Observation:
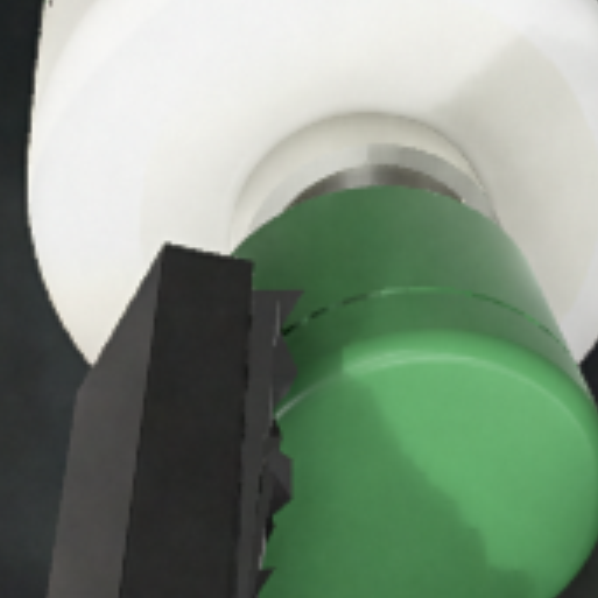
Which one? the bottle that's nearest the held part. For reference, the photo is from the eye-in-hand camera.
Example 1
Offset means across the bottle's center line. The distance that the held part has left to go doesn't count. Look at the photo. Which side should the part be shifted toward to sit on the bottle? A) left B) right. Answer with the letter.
B
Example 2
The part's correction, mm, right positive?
2.5 mm
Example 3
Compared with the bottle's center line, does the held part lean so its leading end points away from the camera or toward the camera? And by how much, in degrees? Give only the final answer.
Toward, 7°
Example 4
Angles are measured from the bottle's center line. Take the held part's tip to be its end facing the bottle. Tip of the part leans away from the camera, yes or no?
No
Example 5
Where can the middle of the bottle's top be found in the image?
(374, 273)
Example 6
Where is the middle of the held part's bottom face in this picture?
(369, 345)
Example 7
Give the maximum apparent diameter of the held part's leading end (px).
358 px
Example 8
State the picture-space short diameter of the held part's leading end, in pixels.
299 px
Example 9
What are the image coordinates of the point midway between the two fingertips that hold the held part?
(417, 393)
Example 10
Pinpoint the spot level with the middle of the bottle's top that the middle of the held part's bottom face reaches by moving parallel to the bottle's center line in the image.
(349, 282)
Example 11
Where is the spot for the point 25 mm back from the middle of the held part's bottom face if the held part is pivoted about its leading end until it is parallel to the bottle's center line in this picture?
(412, 481)
